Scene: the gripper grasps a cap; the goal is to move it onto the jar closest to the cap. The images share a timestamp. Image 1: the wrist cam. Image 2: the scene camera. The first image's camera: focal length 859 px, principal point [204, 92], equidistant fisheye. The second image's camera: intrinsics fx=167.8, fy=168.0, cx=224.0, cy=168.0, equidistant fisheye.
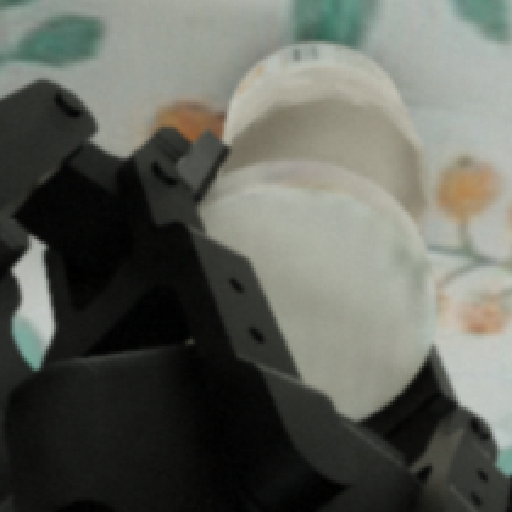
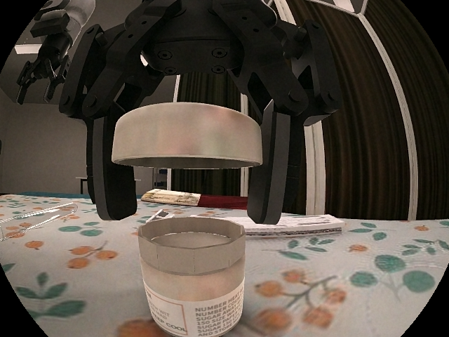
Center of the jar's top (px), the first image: [325, 197]
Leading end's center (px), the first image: [291, 290]
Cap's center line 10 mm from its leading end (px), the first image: [291, 316]
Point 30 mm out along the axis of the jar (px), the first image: [333, 258]
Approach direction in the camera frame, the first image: [0.08, -0.27, 0.96]
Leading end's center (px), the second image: [186, 165]
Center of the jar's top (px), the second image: [191, 228]
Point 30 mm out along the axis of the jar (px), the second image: [191, 161]
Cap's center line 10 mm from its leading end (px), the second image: [187, 138]
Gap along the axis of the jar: 27.2 mm
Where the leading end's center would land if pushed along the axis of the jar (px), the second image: [187, 236]
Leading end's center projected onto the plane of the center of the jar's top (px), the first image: [289, 231]
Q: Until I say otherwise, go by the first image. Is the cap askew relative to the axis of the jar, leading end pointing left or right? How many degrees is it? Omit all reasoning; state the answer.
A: Right, 1°
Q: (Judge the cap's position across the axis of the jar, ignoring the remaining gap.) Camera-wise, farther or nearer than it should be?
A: Farther
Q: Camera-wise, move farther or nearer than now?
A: Nearer
